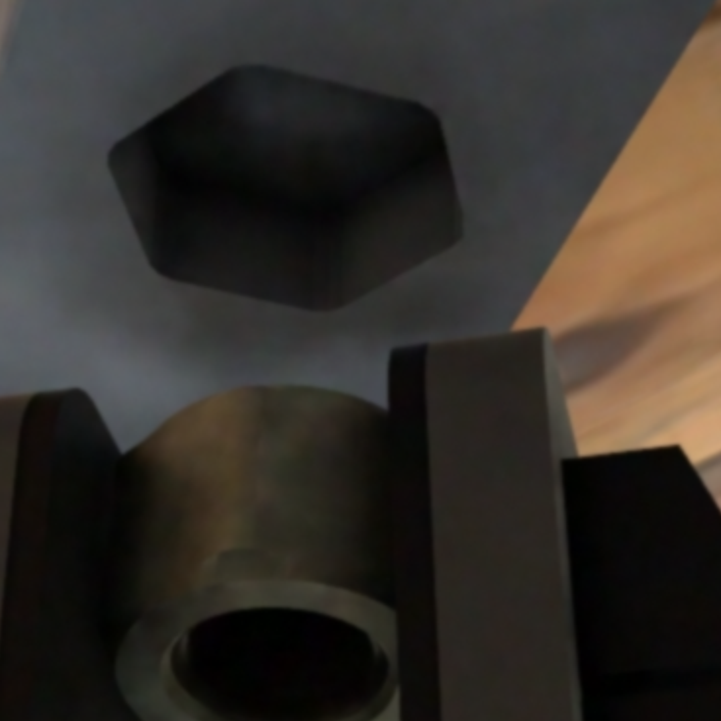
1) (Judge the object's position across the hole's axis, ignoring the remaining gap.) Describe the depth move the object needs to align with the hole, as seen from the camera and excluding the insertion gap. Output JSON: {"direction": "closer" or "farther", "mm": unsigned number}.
{"direction": "closer", "mm": 8}
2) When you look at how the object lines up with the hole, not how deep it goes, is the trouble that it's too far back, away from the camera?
Yes
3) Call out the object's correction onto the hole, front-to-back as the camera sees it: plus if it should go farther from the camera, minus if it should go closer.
-8 mm
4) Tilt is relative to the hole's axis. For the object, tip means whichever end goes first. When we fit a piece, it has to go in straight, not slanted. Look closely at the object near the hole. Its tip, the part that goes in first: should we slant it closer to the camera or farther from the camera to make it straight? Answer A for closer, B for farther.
A
